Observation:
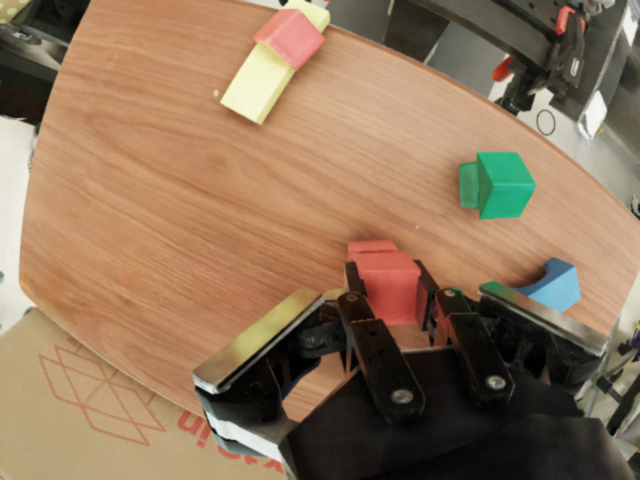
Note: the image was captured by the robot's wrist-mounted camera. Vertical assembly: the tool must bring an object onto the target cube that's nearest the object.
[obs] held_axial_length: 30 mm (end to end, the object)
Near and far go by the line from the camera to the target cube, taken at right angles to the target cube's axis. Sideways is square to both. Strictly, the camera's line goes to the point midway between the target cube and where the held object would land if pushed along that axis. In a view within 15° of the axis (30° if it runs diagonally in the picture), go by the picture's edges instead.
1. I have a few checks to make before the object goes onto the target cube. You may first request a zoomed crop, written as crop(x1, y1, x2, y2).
crop(330, 230, 430, 330)
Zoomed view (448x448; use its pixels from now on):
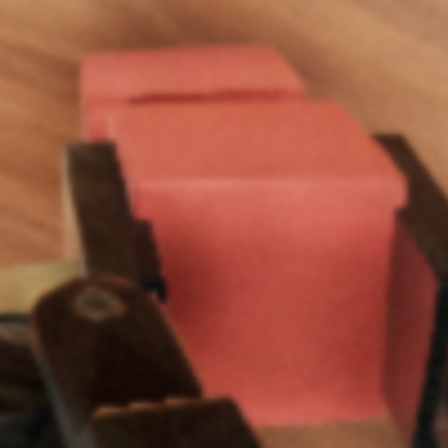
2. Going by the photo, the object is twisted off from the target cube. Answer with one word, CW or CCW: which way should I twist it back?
CCW
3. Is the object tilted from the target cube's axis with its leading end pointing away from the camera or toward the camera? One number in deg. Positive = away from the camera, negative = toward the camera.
-4
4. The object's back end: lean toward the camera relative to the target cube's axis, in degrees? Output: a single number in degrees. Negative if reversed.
-4
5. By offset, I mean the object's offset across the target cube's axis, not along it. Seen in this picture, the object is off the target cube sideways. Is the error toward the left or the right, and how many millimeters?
Toward the right, 2.0 mm
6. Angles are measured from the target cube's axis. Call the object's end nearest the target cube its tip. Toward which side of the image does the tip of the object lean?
Left
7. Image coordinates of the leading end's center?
[220, 210]
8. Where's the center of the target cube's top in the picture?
[200, 202]
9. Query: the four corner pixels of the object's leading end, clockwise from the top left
[106, 103], [338, 98], [325, 310], [103, 318]
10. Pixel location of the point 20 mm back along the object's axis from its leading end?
[250, 269]
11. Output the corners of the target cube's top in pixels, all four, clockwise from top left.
[83, 97], [306, 83], [310, 300], [95, 315]
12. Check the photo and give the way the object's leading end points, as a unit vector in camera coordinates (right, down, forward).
[0.01, -0.22, 0.98]
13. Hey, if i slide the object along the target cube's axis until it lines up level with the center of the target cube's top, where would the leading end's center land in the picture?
[214, 195]
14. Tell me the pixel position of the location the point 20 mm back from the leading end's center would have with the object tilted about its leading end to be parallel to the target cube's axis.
[240, 262]
